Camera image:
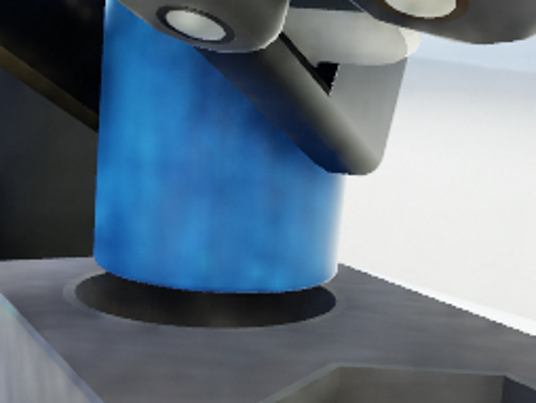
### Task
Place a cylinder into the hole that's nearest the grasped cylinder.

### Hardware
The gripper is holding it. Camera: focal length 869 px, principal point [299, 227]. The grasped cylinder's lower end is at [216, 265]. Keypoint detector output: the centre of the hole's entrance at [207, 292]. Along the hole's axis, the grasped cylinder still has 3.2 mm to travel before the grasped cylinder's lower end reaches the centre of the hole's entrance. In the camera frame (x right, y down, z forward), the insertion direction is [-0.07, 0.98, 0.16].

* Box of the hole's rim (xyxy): [74, 265, 336, 328]
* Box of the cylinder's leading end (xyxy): [93, 243, 336, 295]
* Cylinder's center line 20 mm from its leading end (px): [227, 112]
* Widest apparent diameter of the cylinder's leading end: 243 px
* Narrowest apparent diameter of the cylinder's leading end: 50 px
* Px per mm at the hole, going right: 7.8
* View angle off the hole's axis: 76 degrees
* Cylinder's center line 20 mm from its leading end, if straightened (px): [224, 112]
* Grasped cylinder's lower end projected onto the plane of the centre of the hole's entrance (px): [215, 289]
